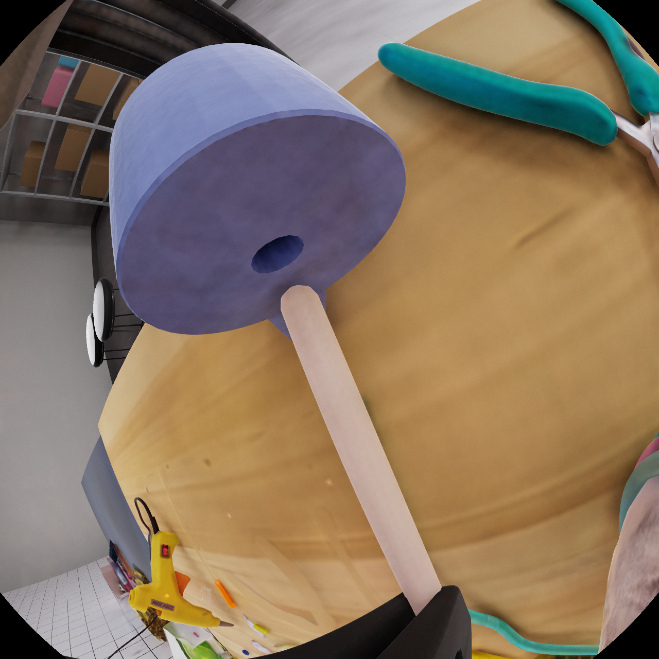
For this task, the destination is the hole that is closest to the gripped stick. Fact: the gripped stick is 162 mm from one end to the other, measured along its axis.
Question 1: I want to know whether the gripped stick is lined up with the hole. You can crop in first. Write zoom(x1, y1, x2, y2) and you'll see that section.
zoom(190, 220, 410, 440)
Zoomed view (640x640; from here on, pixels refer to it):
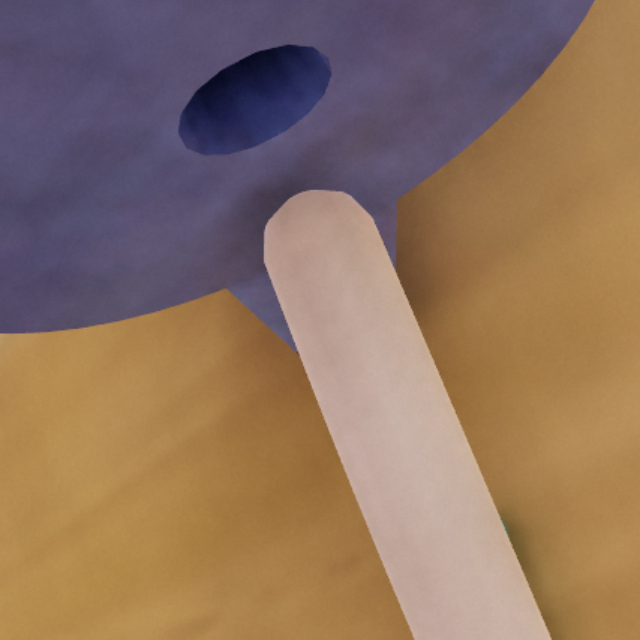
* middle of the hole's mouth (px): [256, 102]
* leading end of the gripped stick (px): [302, 200]
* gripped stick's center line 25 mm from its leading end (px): [451, 555]
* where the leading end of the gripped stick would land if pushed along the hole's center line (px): [284, 167]

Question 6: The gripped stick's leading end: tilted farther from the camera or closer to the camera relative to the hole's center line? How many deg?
closer, 0.6°

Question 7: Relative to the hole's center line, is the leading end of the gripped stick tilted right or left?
right

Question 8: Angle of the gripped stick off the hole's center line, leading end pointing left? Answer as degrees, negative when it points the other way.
-5.7

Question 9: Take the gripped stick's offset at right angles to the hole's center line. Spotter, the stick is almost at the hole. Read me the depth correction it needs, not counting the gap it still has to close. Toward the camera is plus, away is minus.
+9.2 mm

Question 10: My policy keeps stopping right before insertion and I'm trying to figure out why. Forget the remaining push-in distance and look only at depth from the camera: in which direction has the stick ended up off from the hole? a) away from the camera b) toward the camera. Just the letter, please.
a
